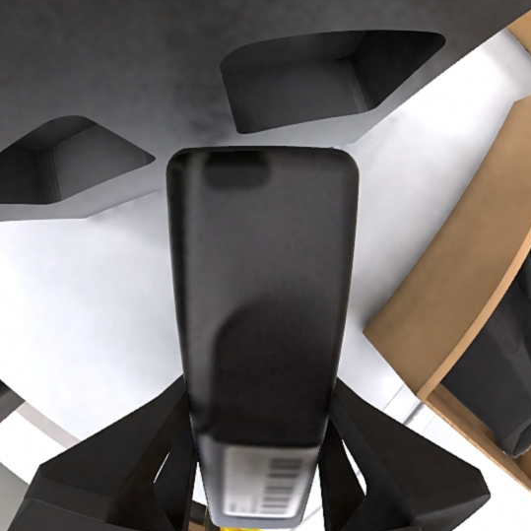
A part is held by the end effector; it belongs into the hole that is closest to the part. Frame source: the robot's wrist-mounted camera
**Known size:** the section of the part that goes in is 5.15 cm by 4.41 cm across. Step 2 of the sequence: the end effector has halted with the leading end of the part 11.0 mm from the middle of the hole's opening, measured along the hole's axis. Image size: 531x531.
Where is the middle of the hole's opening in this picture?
(323,89)

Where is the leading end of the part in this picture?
(261,152)

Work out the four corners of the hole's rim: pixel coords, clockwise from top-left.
(215,51), (456,34), (371,112), (238,137)

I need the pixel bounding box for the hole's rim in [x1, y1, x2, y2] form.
[215, 34, 456, 137]

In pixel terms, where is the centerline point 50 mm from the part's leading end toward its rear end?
(261,314)

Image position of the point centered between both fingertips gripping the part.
(259,375)

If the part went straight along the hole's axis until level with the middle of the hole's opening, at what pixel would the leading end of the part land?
(251,118)

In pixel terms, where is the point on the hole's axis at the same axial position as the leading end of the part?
(335,127)

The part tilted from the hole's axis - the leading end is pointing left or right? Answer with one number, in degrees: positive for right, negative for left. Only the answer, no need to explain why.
+15

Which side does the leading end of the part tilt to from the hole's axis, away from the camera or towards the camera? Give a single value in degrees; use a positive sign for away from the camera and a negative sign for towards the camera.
-6

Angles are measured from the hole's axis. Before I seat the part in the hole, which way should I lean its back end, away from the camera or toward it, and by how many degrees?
Toward the camera, by 6 degrees.

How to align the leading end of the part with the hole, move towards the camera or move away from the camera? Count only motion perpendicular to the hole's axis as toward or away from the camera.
towards

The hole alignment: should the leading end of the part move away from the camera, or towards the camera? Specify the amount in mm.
towards, 8 mm

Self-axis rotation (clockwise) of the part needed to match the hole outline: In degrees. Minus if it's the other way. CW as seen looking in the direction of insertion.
+1
